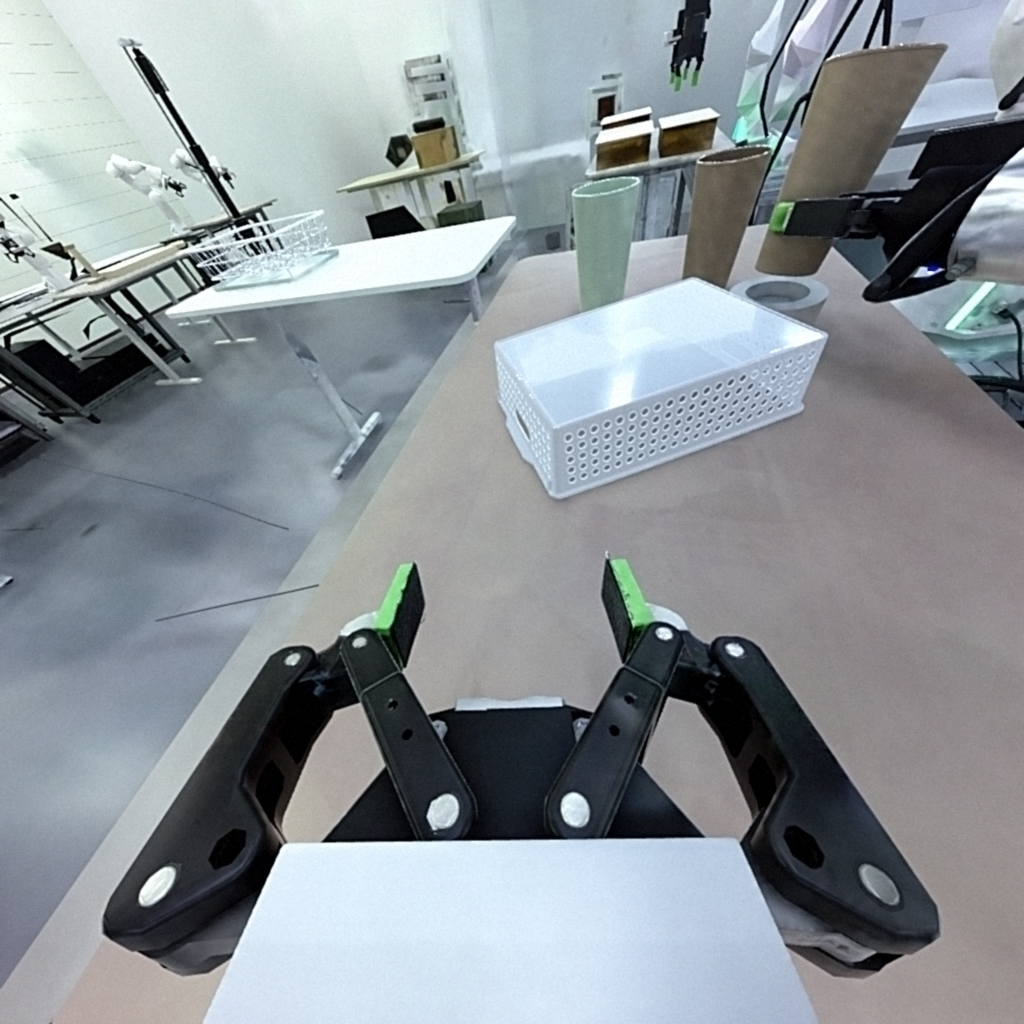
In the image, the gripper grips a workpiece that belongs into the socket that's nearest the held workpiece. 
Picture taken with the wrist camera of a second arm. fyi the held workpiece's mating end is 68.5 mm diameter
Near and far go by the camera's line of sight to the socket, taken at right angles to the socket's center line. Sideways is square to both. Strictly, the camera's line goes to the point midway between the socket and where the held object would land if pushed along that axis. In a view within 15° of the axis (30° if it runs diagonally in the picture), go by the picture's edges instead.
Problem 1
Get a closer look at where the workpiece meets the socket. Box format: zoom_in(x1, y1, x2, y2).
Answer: zoom_in(570, 60, 920, 410)
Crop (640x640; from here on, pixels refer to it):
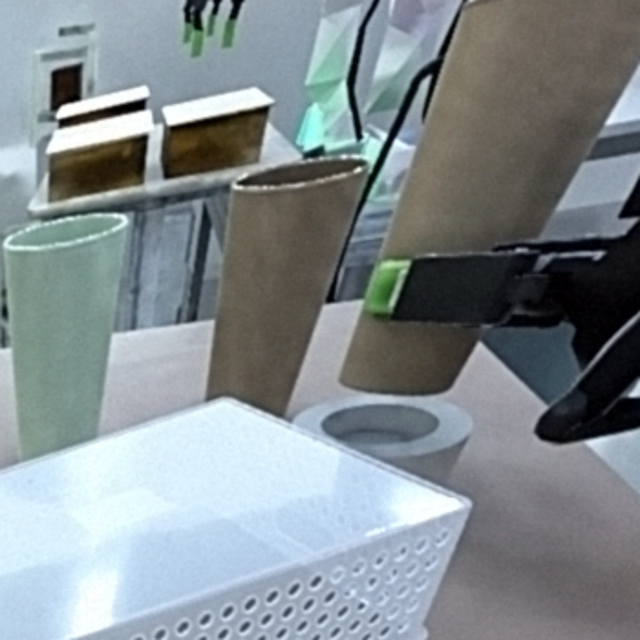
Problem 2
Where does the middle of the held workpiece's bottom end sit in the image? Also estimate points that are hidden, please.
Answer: [391, 386]
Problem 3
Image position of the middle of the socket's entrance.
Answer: [378, 423]
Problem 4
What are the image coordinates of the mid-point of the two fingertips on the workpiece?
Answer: [412, 285]
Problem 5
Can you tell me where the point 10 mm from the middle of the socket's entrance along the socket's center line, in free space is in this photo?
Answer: [384, 407]
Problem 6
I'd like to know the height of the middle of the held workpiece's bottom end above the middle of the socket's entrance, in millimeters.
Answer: 23.3 mm
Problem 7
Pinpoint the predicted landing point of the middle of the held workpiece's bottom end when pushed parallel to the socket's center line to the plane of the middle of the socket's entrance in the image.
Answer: [376, 425]
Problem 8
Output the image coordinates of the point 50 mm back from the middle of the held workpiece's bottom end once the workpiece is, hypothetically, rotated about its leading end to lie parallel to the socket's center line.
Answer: [428, 290]
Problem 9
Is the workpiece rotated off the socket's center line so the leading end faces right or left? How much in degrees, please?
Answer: Left, 4°
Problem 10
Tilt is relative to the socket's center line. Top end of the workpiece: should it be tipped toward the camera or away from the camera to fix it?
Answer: toward
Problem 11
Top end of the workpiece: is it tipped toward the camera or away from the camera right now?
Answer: away
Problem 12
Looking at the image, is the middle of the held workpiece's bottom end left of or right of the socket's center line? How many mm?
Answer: Left, 0.5 mm
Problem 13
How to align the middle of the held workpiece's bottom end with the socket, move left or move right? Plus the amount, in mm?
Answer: Right, 0.5 mm
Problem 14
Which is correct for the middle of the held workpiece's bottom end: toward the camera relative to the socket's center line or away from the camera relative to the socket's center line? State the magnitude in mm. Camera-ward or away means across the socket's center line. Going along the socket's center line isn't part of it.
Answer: Unclear from this view: probably between 6.0 mm toward and 7.0 mm away. I'd look again from closer, or from another side.
